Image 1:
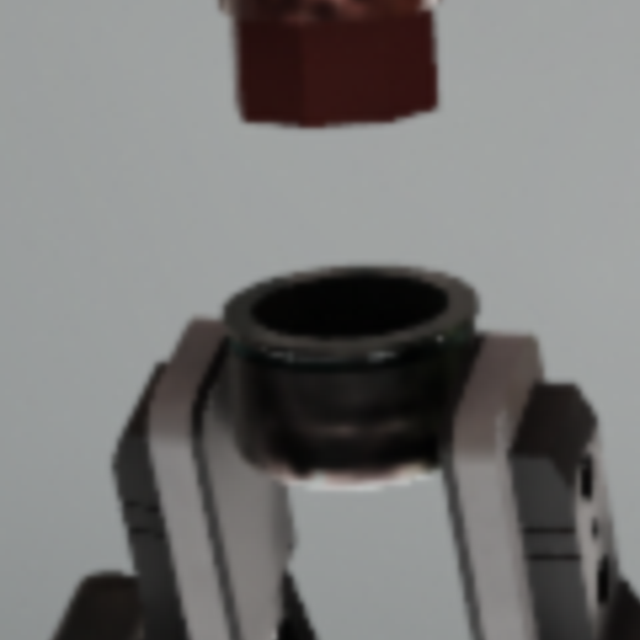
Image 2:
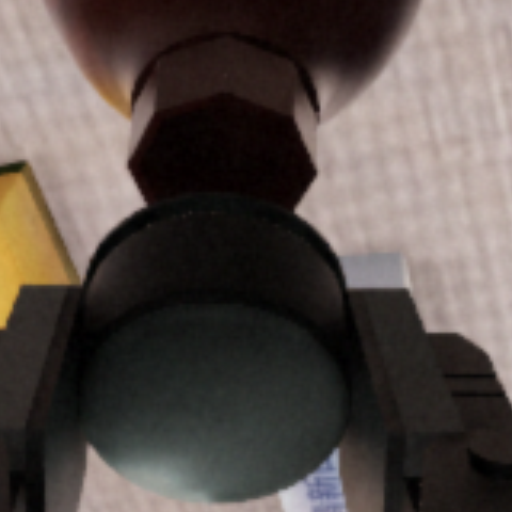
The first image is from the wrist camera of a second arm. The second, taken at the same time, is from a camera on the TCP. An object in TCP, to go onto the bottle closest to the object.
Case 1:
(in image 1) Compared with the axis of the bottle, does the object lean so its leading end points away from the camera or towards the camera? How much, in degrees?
5° towards
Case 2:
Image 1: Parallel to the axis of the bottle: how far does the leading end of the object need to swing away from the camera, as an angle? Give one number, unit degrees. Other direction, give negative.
5
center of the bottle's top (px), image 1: (337, 108)
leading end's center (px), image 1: (350, 305)
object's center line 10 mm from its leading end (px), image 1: (355, 385)
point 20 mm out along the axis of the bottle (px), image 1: (348, 276)
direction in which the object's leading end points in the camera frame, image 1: [0.00, -0.94, -0.34]
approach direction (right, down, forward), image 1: [-0.01, -0.97, -0.26]
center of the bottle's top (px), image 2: (221, 169)
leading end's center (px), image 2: (214, 300)
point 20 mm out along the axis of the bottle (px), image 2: (216, 277)
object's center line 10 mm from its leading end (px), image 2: (213, 359)
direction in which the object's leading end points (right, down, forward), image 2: [0.03, -0.53, 0.85]
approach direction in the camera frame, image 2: [0.05, -0.59, 0.80]
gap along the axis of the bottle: 23.5 mm
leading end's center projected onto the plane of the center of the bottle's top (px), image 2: (220, 170)
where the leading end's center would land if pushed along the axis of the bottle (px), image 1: (338, 108)
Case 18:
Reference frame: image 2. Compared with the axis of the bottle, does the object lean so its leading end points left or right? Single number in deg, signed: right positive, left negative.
-1
